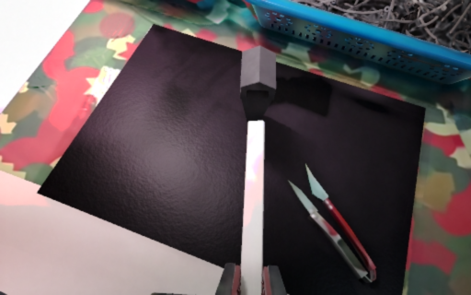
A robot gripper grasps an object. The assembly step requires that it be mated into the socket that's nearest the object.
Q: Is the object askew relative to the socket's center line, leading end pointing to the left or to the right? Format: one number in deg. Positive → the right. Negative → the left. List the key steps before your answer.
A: Leading end at (256, 122)
50 mm back along its center line: (254, 183)
If it were straight, that would be at (254, 188)
The difference has a component of 0.5 px to the left
At about 1.55 px/mm, that's 0.5 / 1.55 = 0.3 mm
Its tail end leans asin(0.3 / 50) = 0° that way
Final answer: 0
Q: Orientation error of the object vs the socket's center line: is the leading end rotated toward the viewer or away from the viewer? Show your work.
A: Leading end at (256, 122)
50 mm back along its center line: (254, 183)
If it were straight, that would be at (254, 188)
The difference has a component of 4.1 px toward the viewer
At about 0.52 px/mm, that's 4.1 / 0.52 = 7.9 mm
Its tail end leans asin(7.9 / 50) = 9° that way, so its leading end points away from the viewer
Final answer: Away
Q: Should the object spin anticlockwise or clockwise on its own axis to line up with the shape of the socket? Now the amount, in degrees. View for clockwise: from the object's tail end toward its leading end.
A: Clockwise, 9 degrees
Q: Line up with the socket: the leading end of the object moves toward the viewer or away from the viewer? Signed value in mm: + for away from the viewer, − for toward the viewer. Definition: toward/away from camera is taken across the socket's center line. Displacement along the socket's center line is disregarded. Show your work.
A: Leading end at (256, 122), socket at (257, 94)
Gap along the axis ≈ 21.1 mm
Pushed straight in, it lands at (256, 97)
Its miss has a component of 3.7 px away from the viewer
Scale that way ≈ 0.77 px/mm
Offset = 3.7 / 0.77 = 4.8 mm
Final answer: -4.8
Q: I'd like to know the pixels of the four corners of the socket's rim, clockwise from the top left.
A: (246, 89), (269, 90), (267, 98), (245, 97)
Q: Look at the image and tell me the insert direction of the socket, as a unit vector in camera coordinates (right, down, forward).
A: [0.05, -0.90, 0.43]
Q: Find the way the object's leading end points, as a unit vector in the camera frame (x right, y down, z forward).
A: [0.06, -0.82, 0.57]
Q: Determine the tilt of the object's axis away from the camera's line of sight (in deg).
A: 51 degrees
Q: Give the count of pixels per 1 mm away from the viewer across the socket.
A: 0.8
